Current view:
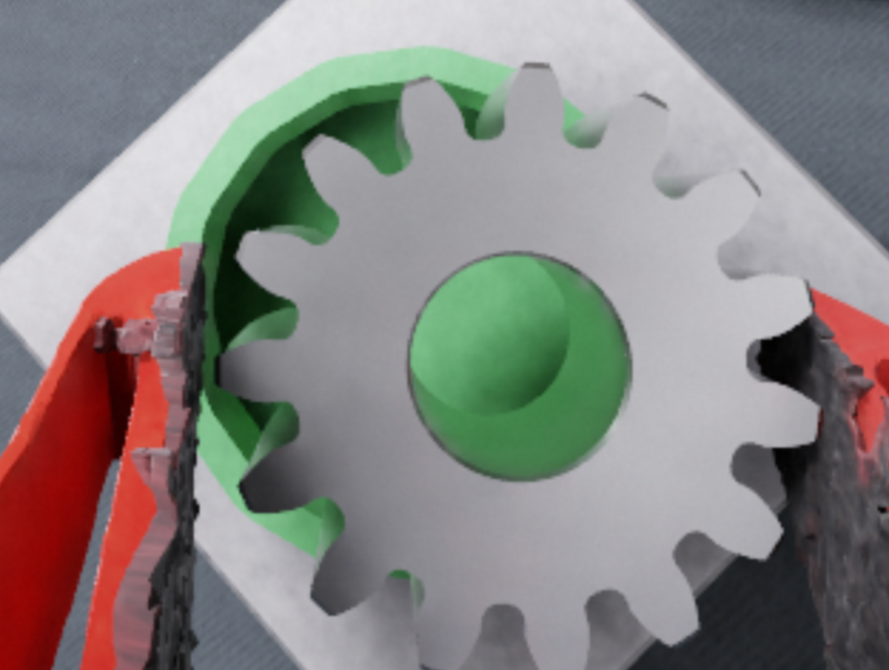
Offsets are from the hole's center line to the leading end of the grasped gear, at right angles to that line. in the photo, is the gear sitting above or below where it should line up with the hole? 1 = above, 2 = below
2

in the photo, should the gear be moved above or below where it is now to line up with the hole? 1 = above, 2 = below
1

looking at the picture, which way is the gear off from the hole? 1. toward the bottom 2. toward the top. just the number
1

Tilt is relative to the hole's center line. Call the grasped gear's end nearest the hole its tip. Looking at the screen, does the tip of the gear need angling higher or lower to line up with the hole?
Lower

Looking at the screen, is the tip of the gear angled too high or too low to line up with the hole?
Too high

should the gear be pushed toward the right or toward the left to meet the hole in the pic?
toward the left
